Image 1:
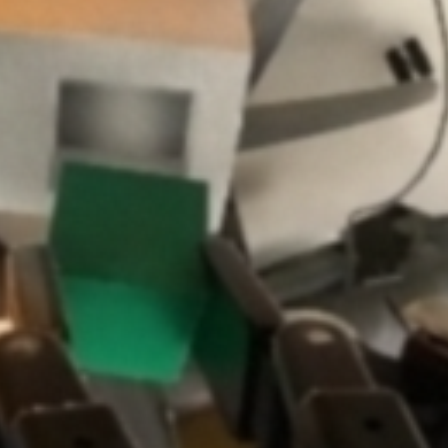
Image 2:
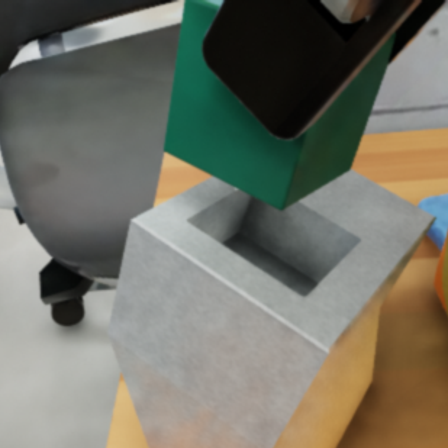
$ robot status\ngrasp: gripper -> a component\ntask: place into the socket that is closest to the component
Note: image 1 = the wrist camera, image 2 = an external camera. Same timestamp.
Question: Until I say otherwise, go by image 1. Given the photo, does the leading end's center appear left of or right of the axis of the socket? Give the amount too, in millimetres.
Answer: 2.3 mm right
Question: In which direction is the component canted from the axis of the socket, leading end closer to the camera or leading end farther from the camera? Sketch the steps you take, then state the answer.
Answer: Leading end at (126, 218)
20 mm back along its center line: (118, 294)
If it were straight, that would be at (121, 286)
The difference has a component of 8.4 px farther from the camera
At about 3.67 px/mm, that's 8.4 / 3.67 = 2.3 mm
Its rear end leans asin(2.3 / 20) = 7° that way, so its leading end points closer to the camera
=> closer
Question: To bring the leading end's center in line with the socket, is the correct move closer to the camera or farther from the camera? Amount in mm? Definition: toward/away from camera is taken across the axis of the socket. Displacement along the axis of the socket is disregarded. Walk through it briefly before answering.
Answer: Image 1: leading end at (126, 218), socket at (121, 144)
Image 2: leading end at (260, 161), socket at (278, 230)
Let g be the gap along the axis, d the offset away from image 1's camera, and s the offset to the right in image 1
s ≈ 2.3 mm
In image 1 it looks 15.3 mm out along the axis: 0.59 g + 0.81 d - 0.01 s = 15.3
In image 2 it looks 11.8 mm out along the axis: 0.84 g + 0.14 d - 0.52 s = 11.8
Solving: g = 14.0 mm, d = 8.7 mm
=> 8.7 mm closer
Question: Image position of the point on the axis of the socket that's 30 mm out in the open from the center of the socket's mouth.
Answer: (113, 237)
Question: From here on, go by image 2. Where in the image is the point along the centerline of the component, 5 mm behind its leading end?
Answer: (265, 139)
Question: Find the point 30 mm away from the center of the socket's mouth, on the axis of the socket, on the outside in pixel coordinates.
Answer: (330, 107)
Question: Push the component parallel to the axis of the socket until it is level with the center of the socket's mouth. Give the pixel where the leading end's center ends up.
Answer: (241, 214)
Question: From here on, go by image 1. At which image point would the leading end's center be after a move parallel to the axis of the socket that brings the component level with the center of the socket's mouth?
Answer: (129, 177)
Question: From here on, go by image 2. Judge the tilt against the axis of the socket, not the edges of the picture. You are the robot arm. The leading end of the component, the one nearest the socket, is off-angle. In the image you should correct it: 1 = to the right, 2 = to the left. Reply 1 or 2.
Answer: 2
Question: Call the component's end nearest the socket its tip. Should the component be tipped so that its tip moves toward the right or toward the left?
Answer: Its tip should move toward the left.
